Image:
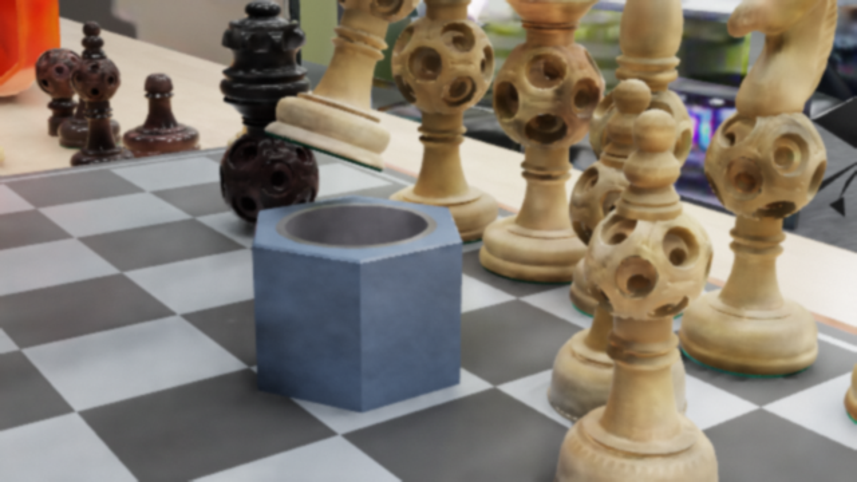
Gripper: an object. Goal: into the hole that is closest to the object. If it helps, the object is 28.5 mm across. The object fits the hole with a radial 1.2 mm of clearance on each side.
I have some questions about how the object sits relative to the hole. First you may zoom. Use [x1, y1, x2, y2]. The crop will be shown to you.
[80, 0, 460, 380]
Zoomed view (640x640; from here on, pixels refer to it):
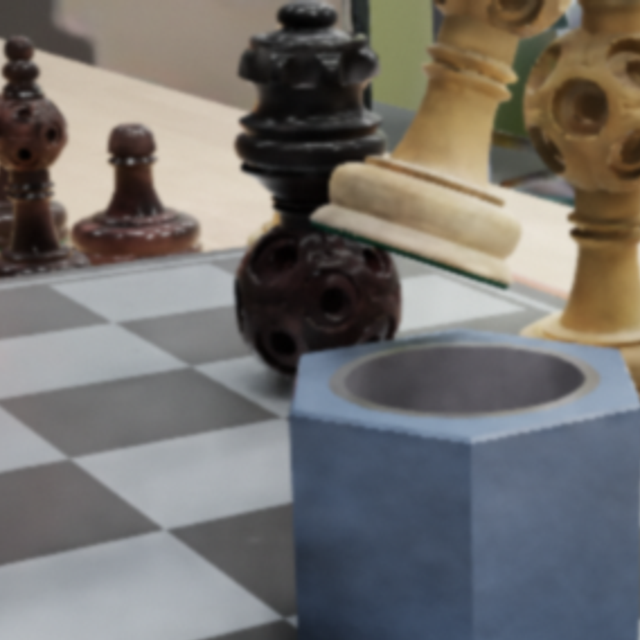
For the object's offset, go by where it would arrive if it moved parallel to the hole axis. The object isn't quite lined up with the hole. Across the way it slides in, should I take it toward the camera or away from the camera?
toward
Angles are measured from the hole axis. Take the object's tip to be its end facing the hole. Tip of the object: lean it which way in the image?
Right
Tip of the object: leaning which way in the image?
Left
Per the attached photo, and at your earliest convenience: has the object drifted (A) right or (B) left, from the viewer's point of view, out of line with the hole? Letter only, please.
B
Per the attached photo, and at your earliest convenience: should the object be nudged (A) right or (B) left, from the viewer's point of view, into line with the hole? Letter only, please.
A
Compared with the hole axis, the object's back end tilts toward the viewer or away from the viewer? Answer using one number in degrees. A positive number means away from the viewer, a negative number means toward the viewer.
13.3
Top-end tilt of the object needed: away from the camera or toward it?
The top end needs tilting 13.3° toward the camera.
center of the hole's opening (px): [464, 377]
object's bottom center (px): [409, 258]
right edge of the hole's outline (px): [584, 375]
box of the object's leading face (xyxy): [307, 225, 510, 291]
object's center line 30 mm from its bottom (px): [477, 46]
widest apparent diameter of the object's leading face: 214 px
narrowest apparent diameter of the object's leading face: 4 px
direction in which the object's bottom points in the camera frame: [-0.31, 0.95, 0.04]
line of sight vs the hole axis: 73.5°
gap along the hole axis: 12 mm
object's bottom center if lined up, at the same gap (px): [463, 285]
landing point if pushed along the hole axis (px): [410, 345]
